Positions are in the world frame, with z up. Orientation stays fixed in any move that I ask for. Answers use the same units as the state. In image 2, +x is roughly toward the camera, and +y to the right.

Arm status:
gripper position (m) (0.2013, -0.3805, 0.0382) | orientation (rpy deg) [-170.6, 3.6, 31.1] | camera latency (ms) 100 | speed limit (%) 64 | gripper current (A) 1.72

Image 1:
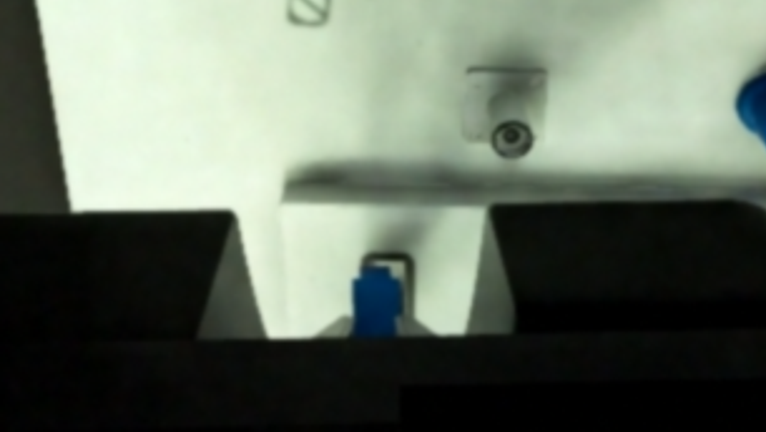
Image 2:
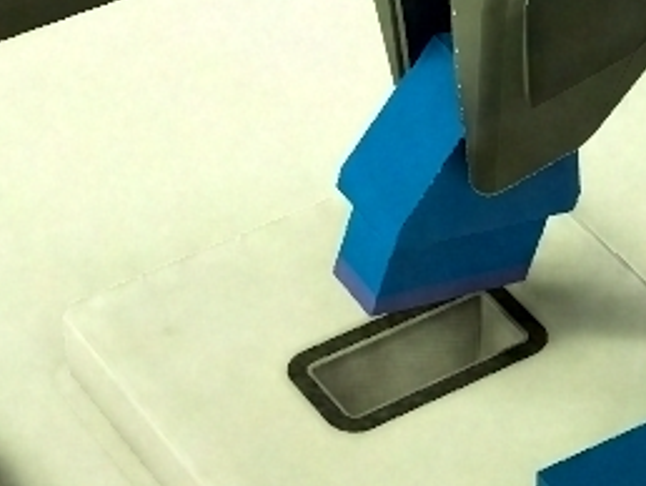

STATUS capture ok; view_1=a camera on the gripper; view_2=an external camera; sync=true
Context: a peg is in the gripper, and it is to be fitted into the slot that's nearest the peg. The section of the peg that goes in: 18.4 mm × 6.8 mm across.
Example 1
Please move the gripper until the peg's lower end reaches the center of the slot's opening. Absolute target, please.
(0.2048, -0.3816, 0.0318)
